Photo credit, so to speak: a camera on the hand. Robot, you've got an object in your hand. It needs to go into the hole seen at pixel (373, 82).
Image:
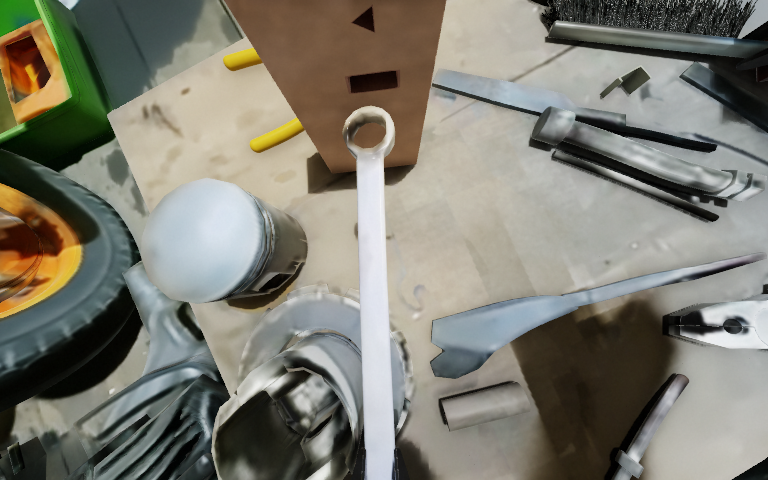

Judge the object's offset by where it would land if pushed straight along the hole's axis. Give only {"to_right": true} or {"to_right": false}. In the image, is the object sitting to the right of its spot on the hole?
{"to_right": false}
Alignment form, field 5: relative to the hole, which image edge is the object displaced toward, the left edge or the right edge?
Left edge
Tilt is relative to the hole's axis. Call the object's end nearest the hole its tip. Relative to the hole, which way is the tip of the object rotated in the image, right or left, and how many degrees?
Right, 4 degrees
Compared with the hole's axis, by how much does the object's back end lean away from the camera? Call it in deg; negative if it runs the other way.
+3
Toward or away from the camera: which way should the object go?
Away from the camera
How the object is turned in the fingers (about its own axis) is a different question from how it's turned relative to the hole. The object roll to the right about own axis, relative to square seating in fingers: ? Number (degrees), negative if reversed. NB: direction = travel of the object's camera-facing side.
-8
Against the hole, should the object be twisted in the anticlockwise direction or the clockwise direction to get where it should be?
clockwise
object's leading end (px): (369, 111)
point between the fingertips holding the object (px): (380, 446)
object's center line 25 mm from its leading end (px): (371, 185)
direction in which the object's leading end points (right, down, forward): [-0.03, -1.00, 0.09]
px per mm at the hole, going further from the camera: 2.0
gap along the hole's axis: 22.5 mm
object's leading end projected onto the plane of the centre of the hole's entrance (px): (363, 51)
